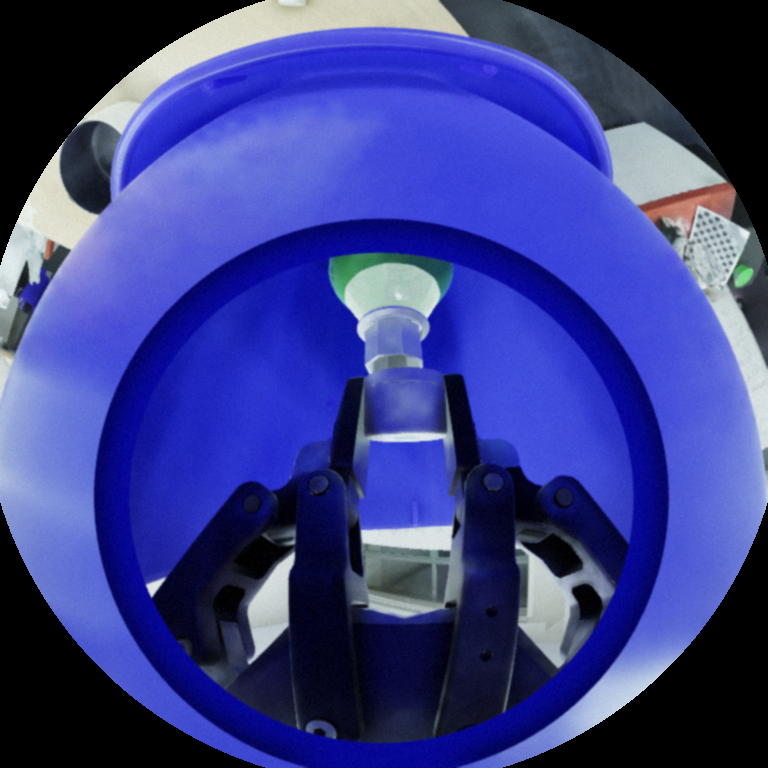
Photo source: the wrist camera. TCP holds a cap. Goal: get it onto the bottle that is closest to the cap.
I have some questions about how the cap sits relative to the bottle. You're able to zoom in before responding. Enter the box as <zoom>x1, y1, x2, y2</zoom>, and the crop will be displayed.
<zoom>320, 260, 530, 470</zoom>
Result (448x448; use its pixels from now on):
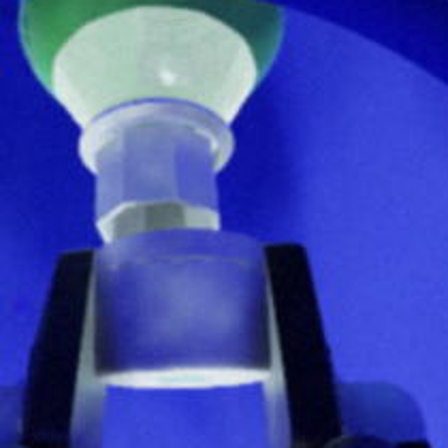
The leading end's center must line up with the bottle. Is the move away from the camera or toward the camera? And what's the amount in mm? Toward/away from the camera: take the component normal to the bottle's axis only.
Away, 10.9 mm
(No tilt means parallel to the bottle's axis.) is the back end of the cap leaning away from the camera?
yes
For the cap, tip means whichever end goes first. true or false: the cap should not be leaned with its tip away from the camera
false
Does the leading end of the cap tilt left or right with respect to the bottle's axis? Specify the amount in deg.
Right, 1 degree
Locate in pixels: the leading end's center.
[181, 257]
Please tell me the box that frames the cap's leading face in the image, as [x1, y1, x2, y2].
[93, 225, 268, 281]
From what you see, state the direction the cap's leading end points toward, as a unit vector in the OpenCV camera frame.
[-0.01, -0.95, 0.30]
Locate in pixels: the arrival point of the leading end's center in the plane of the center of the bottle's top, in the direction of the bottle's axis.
[178, 200]
